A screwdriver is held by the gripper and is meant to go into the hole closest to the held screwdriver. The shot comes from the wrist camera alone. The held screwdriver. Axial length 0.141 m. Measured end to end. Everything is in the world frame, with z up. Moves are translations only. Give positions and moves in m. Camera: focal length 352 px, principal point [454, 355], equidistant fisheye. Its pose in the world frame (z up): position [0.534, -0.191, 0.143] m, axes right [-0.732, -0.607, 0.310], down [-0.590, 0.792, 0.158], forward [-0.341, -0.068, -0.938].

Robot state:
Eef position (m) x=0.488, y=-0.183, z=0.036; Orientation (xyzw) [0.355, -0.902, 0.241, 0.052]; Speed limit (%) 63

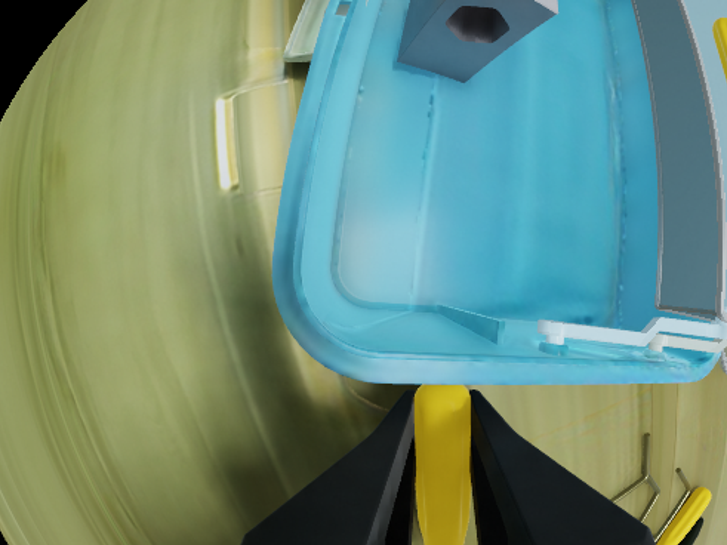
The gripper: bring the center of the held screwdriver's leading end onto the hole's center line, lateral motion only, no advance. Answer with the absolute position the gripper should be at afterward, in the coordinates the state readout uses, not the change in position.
x=0.486, y=-0.184, z=0.036
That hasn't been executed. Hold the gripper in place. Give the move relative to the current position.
x=0.000, y=0.000, z=0.000
